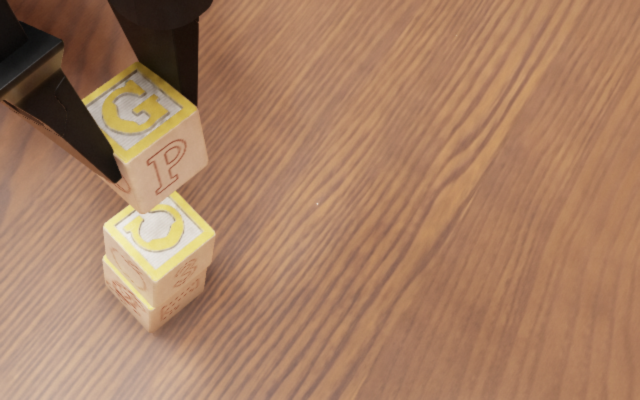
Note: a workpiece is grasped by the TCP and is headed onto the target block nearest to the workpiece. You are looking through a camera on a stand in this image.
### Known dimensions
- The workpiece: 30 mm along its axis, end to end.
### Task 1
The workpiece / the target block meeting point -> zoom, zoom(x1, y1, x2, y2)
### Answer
zoom(0, 70, 270, 340)
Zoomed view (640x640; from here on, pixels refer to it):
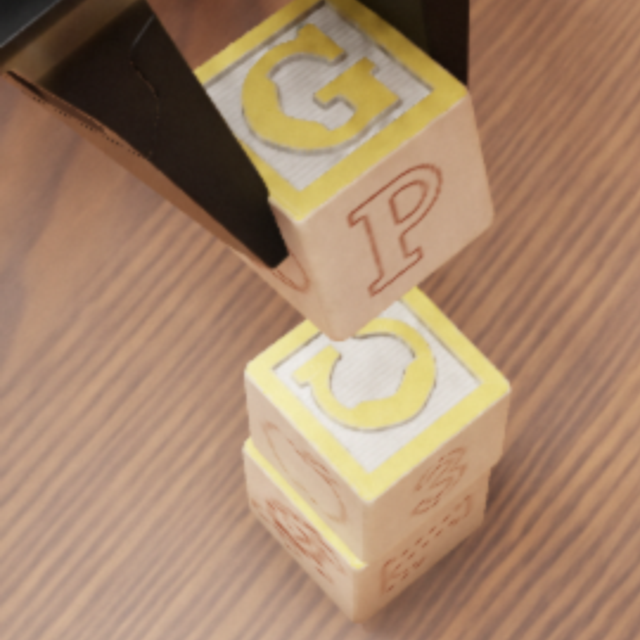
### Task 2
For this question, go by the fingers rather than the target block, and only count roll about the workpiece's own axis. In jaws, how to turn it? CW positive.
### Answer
-5°
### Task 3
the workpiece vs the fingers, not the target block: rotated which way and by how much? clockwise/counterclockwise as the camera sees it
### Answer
clockwise, 5°
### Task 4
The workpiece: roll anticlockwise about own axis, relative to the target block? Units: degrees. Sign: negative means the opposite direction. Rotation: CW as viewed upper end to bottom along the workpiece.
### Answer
0
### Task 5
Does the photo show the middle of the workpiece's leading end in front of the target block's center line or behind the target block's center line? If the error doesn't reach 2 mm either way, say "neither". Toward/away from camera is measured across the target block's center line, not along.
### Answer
behind
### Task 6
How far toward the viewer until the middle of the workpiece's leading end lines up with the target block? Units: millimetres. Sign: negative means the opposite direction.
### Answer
9.1
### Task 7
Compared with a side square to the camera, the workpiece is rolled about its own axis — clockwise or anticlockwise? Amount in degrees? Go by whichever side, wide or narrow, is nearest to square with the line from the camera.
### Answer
27 degrees anticlockwise
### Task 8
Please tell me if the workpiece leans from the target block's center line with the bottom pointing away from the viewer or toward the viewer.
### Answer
toward
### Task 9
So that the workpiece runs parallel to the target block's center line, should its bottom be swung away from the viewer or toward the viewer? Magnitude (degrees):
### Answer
8 degrees away
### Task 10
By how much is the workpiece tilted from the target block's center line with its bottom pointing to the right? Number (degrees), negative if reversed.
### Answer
10
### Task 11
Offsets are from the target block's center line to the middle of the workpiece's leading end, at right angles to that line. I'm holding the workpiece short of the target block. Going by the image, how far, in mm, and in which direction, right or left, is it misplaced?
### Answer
4.0 mm, left
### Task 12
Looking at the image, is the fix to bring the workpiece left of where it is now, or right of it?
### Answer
The fix is to bring it right.
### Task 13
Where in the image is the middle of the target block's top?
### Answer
[378, 377]
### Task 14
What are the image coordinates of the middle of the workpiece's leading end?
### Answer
[352, 224]
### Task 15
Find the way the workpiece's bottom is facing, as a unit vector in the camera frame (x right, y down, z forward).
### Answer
[0.02, 0.55, 0.84]
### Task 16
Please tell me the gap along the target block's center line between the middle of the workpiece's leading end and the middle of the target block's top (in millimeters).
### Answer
33.5
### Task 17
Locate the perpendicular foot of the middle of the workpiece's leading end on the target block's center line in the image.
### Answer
[380, 281]
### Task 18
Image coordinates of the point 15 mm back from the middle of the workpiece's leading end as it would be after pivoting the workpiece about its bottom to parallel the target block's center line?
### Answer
[352, 173]
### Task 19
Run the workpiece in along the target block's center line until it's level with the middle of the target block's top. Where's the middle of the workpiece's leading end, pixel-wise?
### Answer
[353, 323]
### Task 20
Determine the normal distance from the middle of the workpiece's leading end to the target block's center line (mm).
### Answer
10.0
